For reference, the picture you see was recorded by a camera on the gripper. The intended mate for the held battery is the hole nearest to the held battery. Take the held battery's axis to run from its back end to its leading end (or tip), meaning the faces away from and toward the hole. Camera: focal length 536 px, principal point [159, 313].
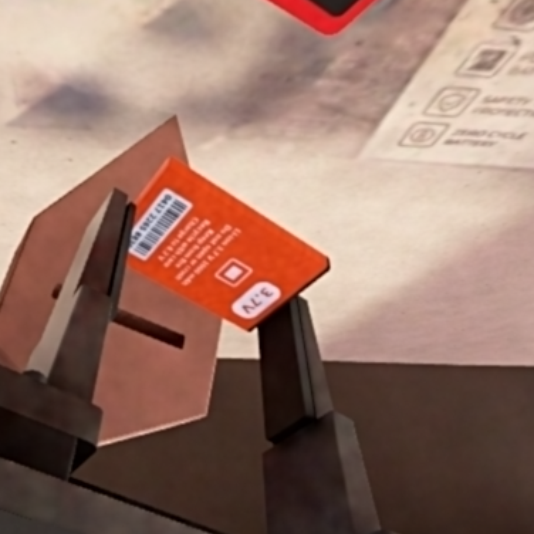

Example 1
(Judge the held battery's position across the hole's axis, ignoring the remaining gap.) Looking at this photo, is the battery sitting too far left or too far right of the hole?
It's sitting too far right.
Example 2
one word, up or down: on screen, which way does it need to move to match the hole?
up
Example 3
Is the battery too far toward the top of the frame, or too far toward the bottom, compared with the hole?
Too far toward the bottom
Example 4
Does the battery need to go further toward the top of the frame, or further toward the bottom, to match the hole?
Further toward the top
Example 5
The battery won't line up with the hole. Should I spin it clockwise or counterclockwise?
Spin it 4° counterclockwise.
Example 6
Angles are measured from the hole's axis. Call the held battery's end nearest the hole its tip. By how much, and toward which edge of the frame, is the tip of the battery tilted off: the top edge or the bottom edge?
15° toward the bottom edge
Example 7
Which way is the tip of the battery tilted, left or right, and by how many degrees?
Left, 7 degrees
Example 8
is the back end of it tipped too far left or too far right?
right
